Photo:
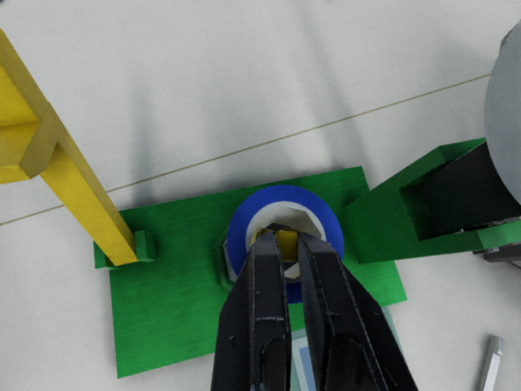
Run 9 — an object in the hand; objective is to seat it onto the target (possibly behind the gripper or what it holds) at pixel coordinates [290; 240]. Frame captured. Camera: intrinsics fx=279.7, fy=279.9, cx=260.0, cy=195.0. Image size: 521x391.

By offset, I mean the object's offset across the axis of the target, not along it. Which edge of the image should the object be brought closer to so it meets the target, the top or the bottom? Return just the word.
top

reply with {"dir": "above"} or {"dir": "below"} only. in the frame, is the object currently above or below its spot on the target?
{"dir": "below"}

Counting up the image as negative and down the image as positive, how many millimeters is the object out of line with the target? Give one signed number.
+4 mm

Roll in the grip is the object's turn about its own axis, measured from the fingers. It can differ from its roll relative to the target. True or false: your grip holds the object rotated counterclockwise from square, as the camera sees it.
False

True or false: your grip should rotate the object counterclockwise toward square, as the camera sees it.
True

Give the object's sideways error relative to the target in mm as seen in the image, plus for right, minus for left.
-4 mm

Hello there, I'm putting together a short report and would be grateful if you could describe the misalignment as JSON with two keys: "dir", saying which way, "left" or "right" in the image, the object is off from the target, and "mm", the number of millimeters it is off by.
{"dir": "left", "mm": 4}

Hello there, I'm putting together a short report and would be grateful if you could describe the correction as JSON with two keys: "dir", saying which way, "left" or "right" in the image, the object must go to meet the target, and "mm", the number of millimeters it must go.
{"dir": "right", "mm": 4}

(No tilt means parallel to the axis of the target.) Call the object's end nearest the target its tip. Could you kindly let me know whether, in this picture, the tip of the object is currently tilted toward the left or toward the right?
The tip is tilted toward the right.
